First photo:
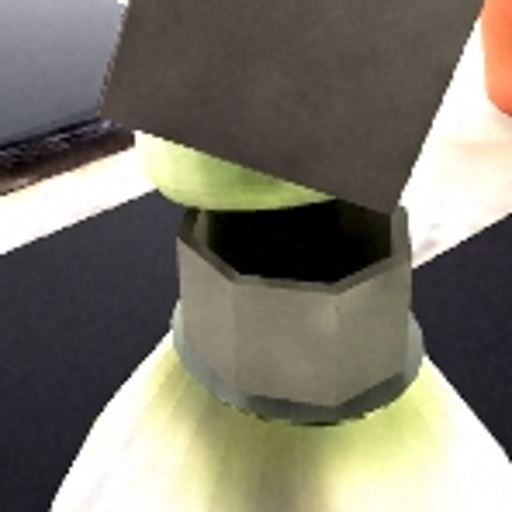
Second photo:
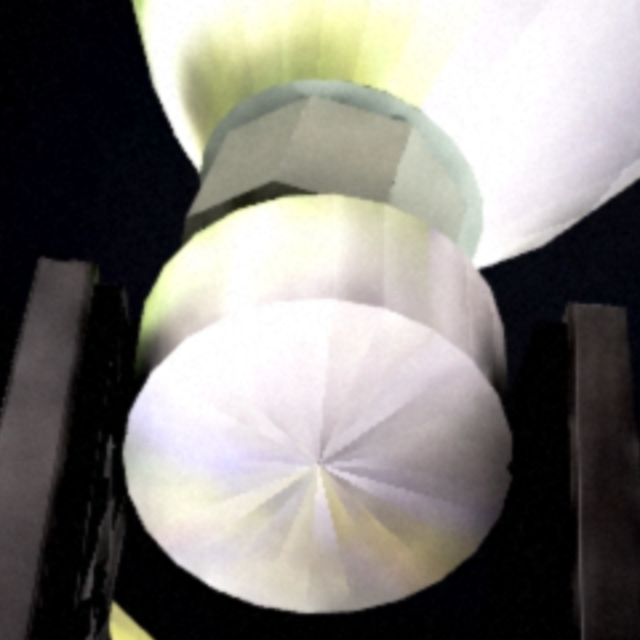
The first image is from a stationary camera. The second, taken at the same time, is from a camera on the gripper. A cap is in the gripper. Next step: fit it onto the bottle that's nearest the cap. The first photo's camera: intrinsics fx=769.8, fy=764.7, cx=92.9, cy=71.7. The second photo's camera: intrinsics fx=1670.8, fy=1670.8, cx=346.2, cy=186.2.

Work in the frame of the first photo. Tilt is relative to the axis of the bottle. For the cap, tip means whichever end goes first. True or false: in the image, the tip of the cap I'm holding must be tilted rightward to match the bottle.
False
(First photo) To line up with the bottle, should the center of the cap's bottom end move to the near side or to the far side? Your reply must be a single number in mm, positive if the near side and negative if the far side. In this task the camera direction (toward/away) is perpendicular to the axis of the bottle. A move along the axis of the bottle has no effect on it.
2.8
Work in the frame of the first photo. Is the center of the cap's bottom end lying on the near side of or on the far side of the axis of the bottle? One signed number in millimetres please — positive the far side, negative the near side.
2.8
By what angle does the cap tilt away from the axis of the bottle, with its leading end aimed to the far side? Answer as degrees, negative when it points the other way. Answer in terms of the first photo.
-11
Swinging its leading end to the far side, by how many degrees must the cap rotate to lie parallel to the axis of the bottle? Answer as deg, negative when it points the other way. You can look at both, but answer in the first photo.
11
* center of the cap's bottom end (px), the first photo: (285, 163)
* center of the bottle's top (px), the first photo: (294, 222)
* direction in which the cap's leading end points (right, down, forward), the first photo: [0.21, 0.97, 0.13]
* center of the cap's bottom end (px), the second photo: (321, 338)
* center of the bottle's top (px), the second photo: (302, 297)
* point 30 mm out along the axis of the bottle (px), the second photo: (198, 572)
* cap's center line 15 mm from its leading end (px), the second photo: (318, 453)
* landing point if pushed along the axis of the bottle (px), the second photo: (336, 297)
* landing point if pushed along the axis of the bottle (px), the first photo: (285, 207)
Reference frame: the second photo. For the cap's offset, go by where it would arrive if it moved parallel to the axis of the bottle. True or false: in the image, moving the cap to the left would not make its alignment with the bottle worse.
True
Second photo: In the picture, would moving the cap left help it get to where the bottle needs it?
Yes
